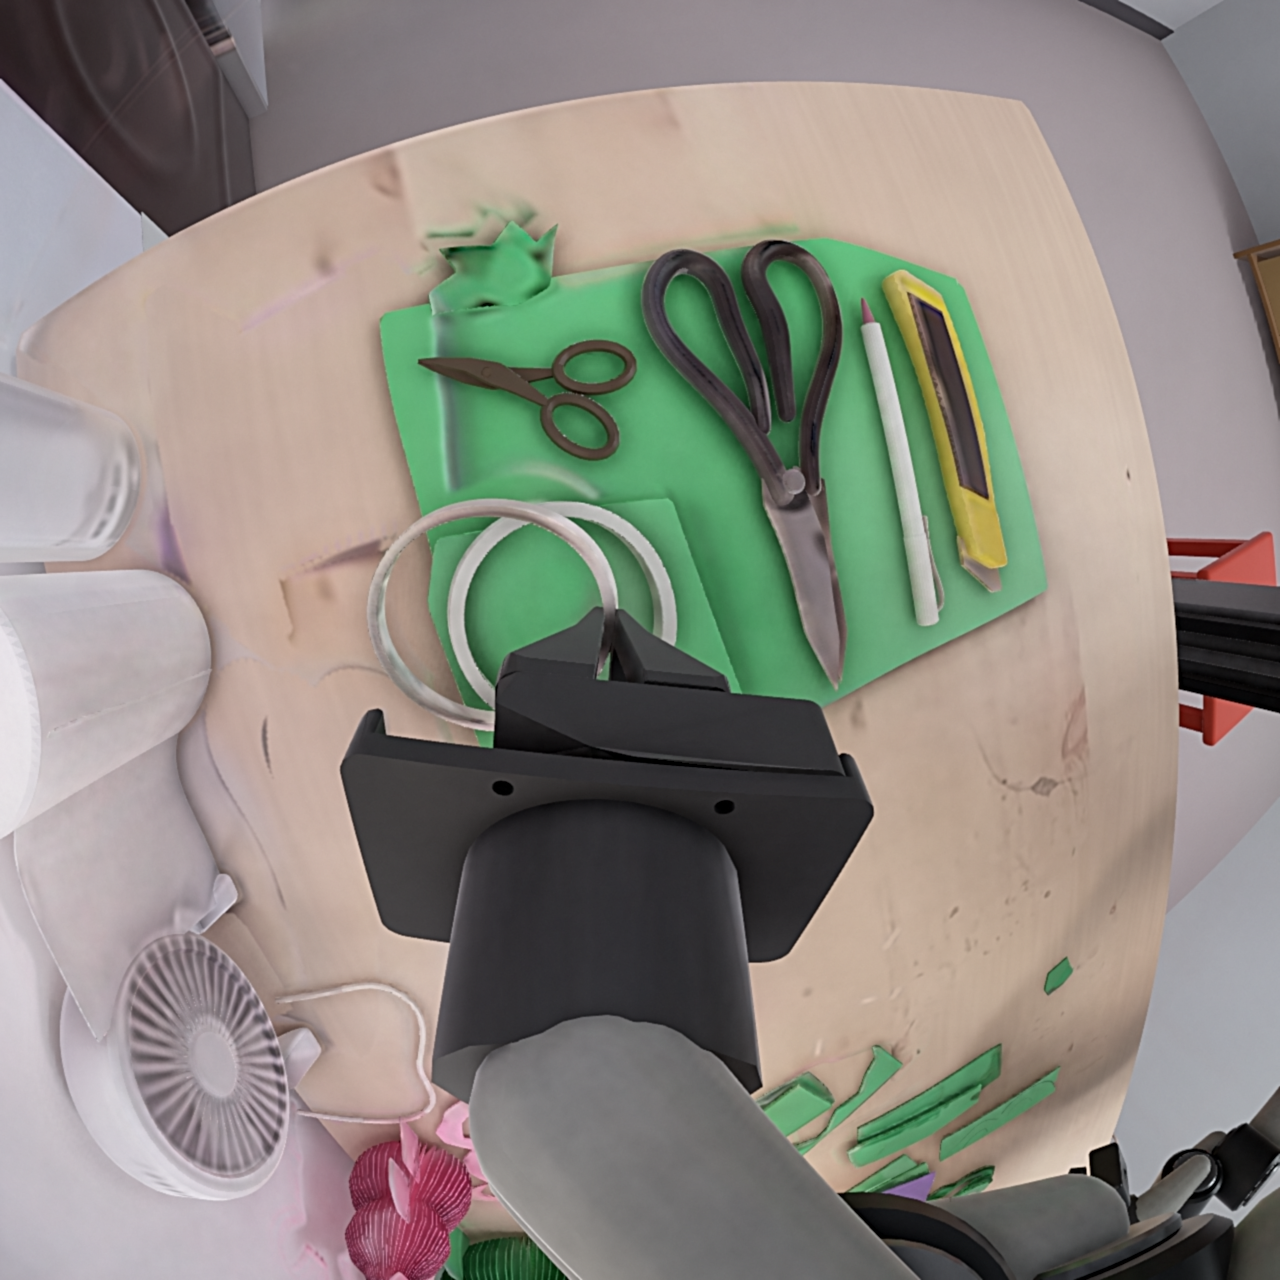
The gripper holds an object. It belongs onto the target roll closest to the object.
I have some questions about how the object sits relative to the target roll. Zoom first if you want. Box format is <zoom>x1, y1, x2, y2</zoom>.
<zoom>290, 370, 830, 910</zoom>
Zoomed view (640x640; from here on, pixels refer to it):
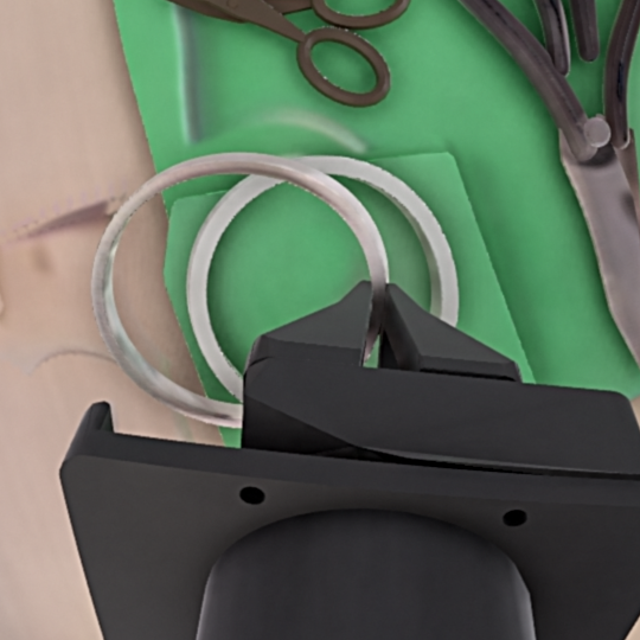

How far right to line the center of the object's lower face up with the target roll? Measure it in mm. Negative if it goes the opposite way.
+27

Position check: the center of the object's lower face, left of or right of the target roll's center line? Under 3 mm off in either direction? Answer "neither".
left

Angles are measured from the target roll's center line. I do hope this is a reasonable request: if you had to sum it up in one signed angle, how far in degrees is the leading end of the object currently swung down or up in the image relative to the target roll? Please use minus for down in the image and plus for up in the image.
+17.9°

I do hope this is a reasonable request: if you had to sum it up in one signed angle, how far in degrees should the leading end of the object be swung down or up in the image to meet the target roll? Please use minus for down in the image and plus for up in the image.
-17.9°

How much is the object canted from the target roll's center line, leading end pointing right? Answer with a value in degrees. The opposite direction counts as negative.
+9.5

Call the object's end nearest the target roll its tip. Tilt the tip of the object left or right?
Left

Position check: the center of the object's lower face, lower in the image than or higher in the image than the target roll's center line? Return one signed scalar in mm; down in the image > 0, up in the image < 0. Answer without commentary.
-4
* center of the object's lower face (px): (239, 288)
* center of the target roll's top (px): (326, 295)
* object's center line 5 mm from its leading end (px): (235, 295)
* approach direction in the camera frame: [-0.19, -0.12, 0.97]
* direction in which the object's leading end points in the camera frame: [-0.02, -0.42, 0.91]
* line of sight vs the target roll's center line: 6.7°
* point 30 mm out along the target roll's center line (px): (335, 305)

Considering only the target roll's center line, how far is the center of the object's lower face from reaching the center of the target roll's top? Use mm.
Unclear when looking along the axis: roughly 10 to 35 mm. A side view would help.
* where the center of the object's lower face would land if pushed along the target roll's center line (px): (241, 284)
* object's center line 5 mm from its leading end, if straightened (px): (238, 290)
